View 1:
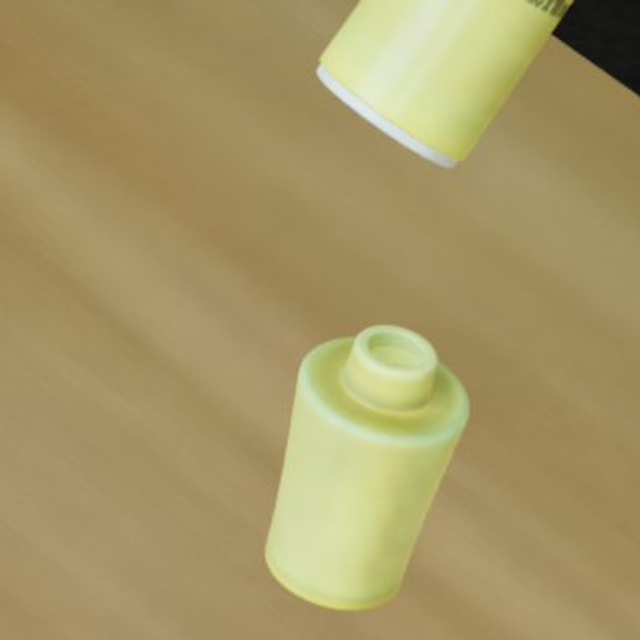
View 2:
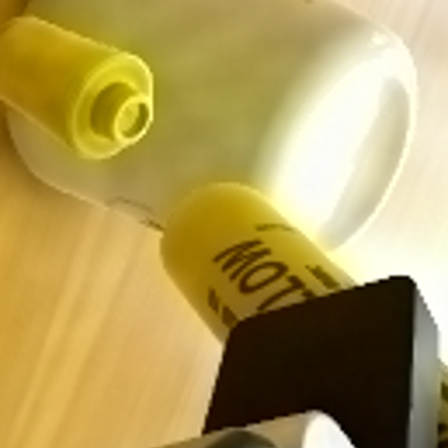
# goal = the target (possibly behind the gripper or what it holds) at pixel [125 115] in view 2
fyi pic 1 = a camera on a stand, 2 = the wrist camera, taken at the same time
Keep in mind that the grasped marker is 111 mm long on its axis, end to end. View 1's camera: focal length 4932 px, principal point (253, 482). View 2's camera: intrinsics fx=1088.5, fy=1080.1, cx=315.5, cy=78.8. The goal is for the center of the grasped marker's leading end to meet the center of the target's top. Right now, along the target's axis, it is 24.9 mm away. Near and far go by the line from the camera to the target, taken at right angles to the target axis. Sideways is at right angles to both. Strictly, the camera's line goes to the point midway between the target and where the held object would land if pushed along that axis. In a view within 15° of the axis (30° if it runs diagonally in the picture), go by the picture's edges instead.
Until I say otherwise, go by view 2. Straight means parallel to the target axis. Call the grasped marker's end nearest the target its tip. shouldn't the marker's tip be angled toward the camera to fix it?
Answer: yes

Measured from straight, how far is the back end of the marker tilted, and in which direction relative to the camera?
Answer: 30°, toward the camera

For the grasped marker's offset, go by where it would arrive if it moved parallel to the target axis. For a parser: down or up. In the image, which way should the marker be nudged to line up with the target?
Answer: up

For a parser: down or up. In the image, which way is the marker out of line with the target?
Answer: down
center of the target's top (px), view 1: (393, 362)
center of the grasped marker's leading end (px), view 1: (383, 120)
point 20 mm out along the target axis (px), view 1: (438, 208)
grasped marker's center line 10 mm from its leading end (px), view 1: (439, 41)
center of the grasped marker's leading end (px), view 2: (216, 237)
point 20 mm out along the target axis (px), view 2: (215, 164)
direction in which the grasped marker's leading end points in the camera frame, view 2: [-0.40, -0.22, 0.89]
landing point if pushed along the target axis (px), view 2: (105, 171)
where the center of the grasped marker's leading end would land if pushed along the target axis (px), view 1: (329, 312)
